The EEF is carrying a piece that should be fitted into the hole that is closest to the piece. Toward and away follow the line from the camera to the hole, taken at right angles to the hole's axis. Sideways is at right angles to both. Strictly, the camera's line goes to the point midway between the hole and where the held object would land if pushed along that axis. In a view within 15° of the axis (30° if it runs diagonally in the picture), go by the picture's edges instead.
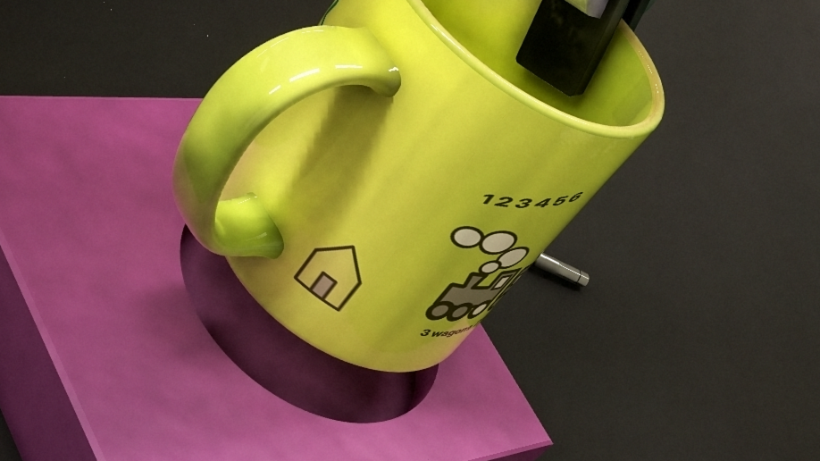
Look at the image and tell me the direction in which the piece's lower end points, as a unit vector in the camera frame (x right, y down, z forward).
[-0.52, 0.66, 0.54]

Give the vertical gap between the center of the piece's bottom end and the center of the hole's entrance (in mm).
8 mm

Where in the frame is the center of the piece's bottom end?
[339, 259]

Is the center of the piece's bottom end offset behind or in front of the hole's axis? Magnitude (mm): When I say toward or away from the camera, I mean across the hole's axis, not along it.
Behind, 10 mm

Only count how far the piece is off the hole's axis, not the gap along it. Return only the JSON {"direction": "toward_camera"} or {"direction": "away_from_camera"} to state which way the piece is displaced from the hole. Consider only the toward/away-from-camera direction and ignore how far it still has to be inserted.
{"direction": "away_from_camera"}

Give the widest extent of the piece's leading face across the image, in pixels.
290 px

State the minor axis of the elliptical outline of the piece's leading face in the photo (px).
166 px

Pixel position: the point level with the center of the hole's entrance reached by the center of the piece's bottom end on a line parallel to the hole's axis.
[325, 276]

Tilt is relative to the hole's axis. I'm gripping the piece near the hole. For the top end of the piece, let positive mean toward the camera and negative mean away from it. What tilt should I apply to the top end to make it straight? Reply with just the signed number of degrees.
2.9
